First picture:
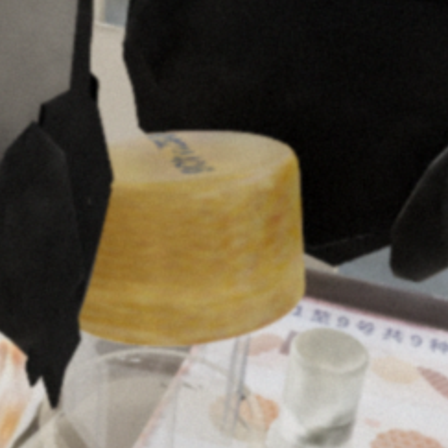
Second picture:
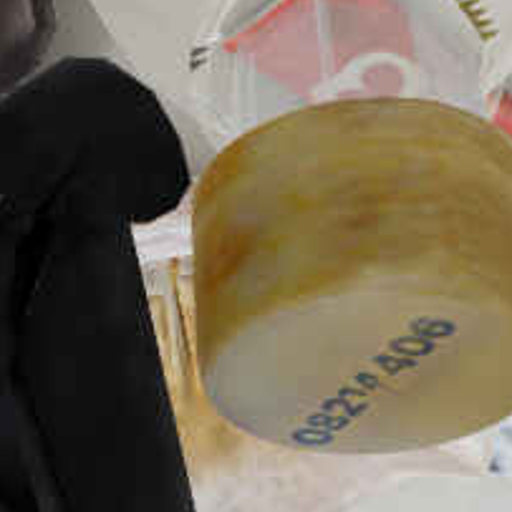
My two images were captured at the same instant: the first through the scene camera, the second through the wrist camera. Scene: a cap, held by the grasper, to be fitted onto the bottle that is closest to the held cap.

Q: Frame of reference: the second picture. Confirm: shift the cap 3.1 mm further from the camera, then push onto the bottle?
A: Not yet. Swing the cap's back end 13.3° nearer to the camera, pivoting on its leading end. Then make that move, and guide it straight on.

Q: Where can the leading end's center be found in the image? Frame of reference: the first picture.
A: (182,293)

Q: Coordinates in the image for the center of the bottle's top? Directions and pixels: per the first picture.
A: (160,322)

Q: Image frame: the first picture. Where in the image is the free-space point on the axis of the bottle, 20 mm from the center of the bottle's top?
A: (173,178)

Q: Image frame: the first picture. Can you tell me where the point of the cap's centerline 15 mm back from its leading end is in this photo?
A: (174,172)

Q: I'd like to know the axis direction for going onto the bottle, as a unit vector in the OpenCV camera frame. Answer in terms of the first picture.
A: [-0.09, 0.89, 0.46]

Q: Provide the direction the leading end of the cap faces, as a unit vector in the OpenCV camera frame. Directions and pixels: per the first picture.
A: [0.06, 0.95, 0.30]

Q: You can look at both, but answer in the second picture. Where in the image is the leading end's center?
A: (364,204)

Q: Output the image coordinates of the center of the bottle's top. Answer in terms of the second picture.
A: (363,186)

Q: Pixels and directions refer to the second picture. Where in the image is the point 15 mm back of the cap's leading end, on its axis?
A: (377,359)

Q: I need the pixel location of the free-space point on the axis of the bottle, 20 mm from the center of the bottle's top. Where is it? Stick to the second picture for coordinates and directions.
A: (382,350)

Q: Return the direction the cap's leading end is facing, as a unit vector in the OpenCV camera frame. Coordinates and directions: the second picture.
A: [-0.06, -0.87, 0.48]

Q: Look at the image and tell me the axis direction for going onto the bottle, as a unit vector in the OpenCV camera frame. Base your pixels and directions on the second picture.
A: [-0.06, -0.74, 0.67]

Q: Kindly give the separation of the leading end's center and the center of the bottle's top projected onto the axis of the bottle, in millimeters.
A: 5.9 mm

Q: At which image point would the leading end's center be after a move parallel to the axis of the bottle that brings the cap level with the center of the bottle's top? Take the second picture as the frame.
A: (359,159)

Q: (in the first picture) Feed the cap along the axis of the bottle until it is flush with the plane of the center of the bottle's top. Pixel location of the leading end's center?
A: (178,333)
